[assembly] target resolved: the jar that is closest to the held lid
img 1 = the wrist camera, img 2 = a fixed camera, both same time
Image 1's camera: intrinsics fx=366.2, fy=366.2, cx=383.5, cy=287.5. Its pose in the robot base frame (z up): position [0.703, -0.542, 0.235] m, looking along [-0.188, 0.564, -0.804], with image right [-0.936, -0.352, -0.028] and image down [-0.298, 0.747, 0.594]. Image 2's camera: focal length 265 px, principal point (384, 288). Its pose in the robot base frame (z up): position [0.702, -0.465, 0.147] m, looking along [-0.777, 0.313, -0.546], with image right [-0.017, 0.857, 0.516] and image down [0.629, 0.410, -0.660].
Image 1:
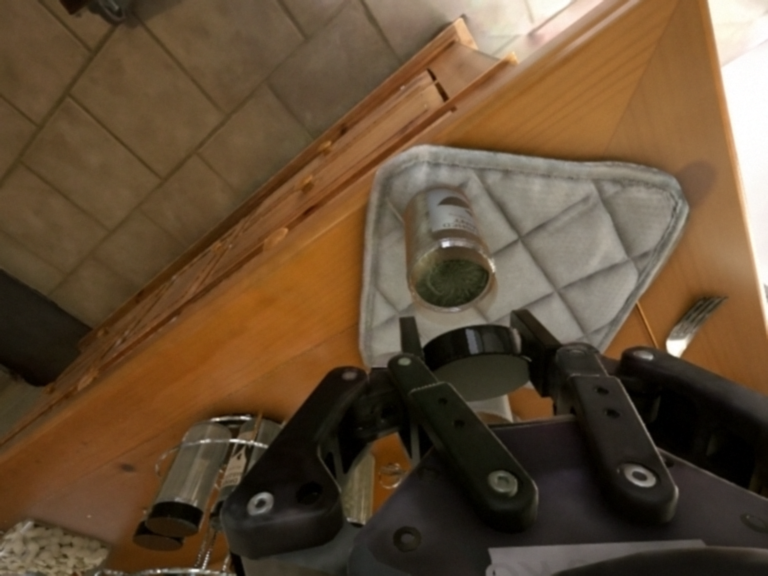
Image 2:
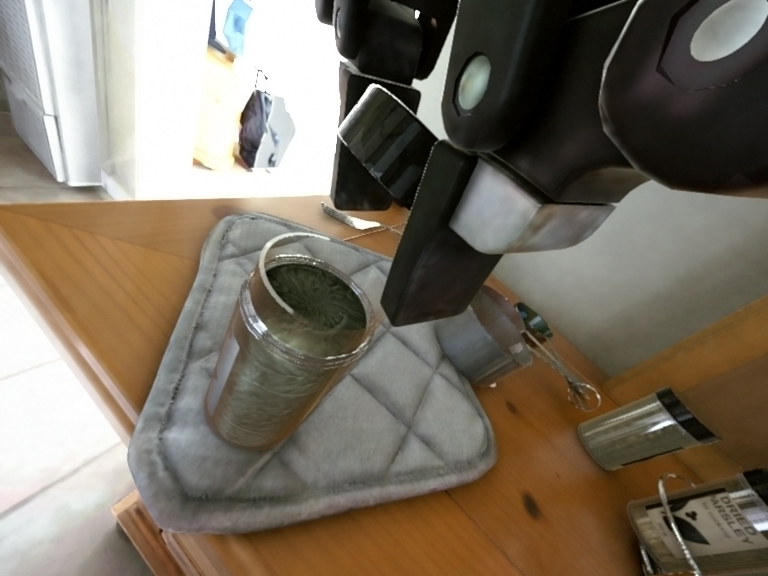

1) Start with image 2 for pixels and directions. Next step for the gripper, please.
Swing the held lid's back end 10° left and 12° towards the camera, pivoting on its leading end. Move the held lid 5.3 mm left and 8.8 mm towards the camera. Then slide it straight on.
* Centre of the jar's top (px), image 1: (454, 294)
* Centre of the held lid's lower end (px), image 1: (471, 353)
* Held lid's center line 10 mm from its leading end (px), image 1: (476, 375)
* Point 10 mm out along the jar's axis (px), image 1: (456, 307)
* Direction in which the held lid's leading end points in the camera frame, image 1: [-0.05, -0.77, 0.63]
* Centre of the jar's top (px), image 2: (331, 277)
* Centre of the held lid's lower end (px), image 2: (404, 197)
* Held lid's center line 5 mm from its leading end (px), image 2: (417, 182)
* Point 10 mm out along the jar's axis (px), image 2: (346, 252)
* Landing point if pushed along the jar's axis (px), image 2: (355, 272)
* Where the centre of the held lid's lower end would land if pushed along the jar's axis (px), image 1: (461, 309)

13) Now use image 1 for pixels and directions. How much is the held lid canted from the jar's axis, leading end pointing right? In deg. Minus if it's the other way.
-1

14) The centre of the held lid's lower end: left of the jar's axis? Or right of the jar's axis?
Right

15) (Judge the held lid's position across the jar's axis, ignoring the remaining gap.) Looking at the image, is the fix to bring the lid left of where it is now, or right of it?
The fix is to bring it left.
